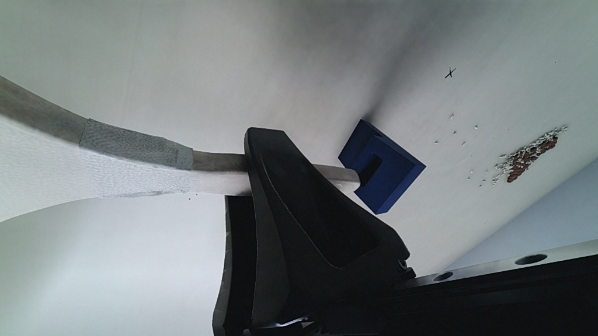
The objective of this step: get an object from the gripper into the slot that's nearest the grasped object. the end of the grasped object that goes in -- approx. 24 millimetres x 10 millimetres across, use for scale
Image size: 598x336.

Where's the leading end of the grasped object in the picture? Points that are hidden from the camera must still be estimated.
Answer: [352, 185]
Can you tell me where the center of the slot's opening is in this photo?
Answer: [367, 170]
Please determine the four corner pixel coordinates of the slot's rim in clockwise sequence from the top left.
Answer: [371, 151], [383, 160], [363, 188], [353, 178]
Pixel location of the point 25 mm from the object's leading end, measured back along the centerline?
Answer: [325, 182]
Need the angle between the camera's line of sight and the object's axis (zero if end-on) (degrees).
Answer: 39°
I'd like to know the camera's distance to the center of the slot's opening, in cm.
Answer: 15.3 cm
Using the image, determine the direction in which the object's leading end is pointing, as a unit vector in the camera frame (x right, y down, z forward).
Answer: [0.81, 0.11, 0.58]
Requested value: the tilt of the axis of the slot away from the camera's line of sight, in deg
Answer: 32°
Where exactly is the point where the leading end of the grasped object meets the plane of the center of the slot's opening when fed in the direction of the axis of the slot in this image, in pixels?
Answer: [363, 184]
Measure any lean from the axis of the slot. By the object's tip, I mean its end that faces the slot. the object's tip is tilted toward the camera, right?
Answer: yes
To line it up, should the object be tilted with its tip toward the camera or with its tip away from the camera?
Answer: Tilt it 3° with its tip away from the camera.
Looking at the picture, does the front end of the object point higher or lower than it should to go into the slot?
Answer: lower
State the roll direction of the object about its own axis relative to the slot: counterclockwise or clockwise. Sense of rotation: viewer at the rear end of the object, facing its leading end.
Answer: Clockwise
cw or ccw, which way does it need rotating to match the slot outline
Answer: ccw
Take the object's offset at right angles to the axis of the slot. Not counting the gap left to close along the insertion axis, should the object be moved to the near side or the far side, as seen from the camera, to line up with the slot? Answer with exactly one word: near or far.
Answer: near
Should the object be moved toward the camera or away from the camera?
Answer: toward the camera
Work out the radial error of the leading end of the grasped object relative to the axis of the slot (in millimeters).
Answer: 11 mm
